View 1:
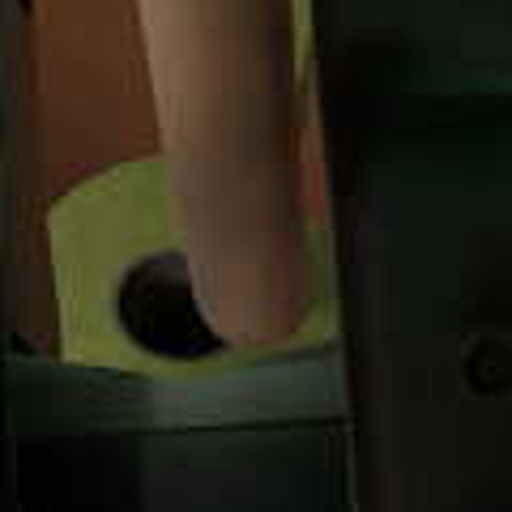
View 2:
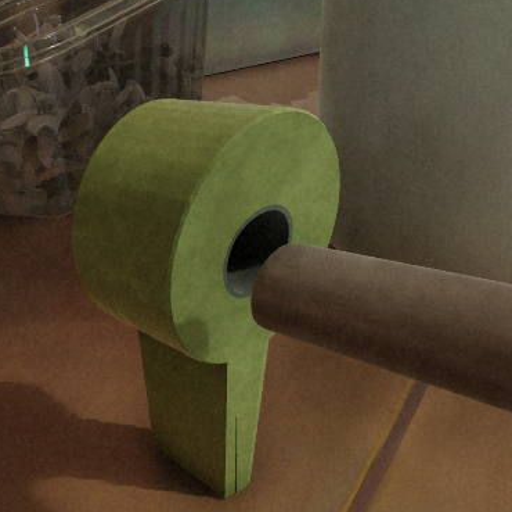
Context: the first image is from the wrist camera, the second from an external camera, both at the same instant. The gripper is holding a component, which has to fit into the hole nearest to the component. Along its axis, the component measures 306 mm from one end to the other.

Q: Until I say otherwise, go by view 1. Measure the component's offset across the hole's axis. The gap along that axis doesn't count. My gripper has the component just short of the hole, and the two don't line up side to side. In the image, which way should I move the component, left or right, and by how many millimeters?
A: Left, 8.3 mm
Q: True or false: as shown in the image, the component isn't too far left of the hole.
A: True
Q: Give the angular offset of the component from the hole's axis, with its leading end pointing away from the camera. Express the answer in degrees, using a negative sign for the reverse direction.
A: 0.4
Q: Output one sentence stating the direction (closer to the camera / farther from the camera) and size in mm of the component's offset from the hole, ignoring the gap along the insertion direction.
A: The component is 4.1 mm closer to the camera.
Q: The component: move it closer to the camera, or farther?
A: Farther
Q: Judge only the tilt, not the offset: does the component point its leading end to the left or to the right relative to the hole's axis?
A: right
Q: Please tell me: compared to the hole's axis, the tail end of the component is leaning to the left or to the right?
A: left
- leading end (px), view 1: (255, 307)
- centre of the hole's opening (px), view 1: (178, 306)
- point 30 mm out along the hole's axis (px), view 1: (175, 200)
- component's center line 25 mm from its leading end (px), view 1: (240, 218)
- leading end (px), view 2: (268, 283)
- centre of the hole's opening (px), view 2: (258, 253)
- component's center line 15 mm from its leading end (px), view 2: (368, 310)
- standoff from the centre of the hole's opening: 10.4 mm
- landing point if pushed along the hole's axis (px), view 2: (216, 265)
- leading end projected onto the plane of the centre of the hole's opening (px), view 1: (254, 340)
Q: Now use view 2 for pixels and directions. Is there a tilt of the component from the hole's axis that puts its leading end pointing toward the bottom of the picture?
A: yes
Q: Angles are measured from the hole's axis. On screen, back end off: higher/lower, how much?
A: Higher, 3.3°
